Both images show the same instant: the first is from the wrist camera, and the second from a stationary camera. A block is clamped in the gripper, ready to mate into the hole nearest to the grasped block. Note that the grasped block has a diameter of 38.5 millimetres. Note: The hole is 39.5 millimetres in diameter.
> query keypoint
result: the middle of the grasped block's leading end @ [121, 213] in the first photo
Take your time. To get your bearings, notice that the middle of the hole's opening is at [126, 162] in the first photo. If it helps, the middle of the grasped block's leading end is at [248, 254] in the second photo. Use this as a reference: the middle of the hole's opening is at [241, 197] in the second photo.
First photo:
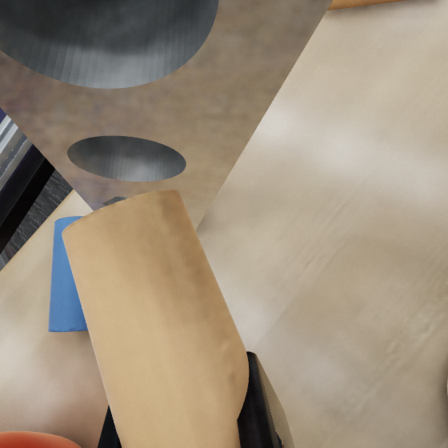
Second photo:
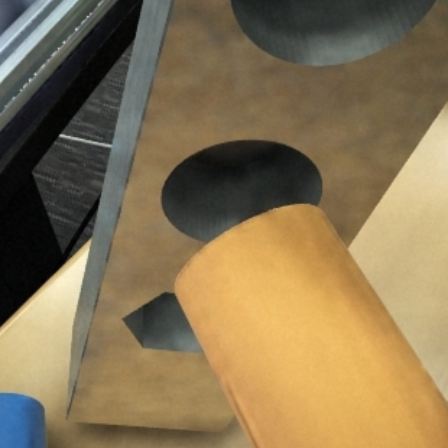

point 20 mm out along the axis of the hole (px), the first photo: [119, 223]
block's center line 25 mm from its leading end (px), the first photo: [150, 296]
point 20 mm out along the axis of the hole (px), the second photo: [249, 265]
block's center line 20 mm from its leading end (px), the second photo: [293, 331]
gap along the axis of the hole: 17.0 mm
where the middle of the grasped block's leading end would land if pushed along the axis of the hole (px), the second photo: [242, 196]
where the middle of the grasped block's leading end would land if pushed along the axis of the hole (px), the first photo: [126, 162]
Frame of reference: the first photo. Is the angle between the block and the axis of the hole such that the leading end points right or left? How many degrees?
25° left
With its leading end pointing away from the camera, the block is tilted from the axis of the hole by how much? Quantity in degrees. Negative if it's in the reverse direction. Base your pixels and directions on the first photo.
-1
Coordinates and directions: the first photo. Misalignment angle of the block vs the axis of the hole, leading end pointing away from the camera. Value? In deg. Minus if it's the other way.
-1
